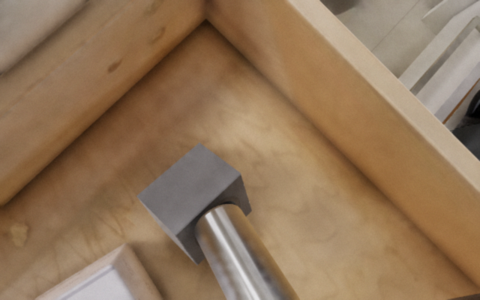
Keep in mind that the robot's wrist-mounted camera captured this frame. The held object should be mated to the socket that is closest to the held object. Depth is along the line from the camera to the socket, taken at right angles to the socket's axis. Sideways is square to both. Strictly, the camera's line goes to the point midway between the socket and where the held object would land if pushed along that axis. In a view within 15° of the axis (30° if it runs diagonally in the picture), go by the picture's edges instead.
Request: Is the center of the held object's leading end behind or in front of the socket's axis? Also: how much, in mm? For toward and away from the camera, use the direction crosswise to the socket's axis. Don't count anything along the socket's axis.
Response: 13.2 mm in front

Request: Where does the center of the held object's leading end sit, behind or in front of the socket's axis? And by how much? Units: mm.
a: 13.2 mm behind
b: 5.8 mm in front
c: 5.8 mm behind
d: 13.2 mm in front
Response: d

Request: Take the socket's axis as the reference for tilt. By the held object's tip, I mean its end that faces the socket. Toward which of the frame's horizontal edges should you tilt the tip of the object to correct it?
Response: Toward the bottom edge

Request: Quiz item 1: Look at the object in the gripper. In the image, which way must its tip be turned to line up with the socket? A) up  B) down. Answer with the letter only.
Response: B

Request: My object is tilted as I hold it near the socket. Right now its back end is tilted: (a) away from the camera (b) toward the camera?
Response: b

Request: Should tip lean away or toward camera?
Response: toward

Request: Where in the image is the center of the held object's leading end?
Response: (217, 221)

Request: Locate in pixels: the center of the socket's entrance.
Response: (218, 221)

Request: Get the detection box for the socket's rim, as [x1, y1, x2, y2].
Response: [199, 200, 236, 242]

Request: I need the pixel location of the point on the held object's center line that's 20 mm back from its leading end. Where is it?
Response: (235, 252)

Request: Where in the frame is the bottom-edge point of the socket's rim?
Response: (201, 241)

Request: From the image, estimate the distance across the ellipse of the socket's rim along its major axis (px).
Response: 51

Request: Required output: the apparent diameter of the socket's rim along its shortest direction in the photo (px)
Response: 23

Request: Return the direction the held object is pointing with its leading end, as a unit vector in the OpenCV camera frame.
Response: [-0.46, -0.60, 0.65]

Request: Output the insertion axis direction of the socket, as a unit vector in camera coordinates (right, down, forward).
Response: [-0.70, -0.48, 0.53]

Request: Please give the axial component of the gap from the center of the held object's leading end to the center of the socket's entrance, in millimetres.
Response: 6.1

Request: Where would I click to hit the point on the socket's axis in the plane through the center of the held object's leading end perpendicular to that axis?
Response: (226, 228)

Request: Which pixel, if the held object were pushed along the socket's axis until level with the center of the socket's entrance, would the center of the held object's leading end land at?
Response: (209, 214)

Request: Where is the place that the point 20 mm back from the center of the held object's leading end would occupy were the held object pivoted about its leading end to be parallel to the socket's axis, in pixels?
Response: (245, 246)
